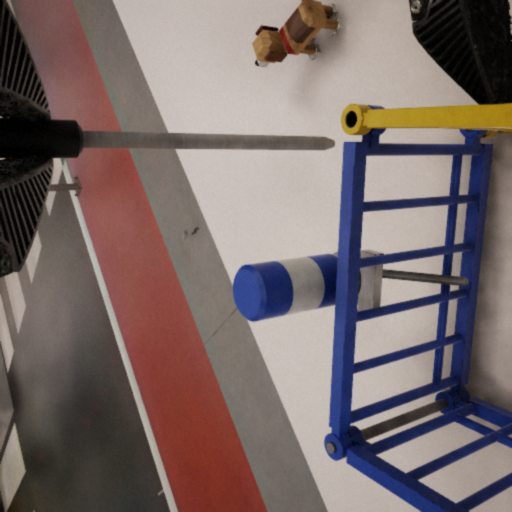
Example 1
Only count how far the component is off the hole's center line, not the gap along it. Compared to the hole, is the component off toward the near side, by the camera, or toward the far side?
Toward the near side, 3.8 mm.

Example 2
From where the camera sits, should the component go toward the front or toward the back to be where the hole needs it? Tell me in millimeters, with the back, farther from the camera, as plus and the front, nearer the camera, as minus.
+3.8 mm

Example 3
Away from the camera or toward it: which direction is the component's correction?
Away from the camera.

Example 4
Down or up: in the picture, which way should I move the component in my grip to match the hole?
up

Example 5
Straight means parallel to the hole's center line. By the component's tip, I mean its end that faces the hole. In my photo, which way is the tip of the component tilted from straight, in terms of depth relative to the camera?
Toward the camera

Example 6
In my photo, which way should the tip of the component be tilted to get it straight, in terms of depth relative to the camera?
Away from the camera
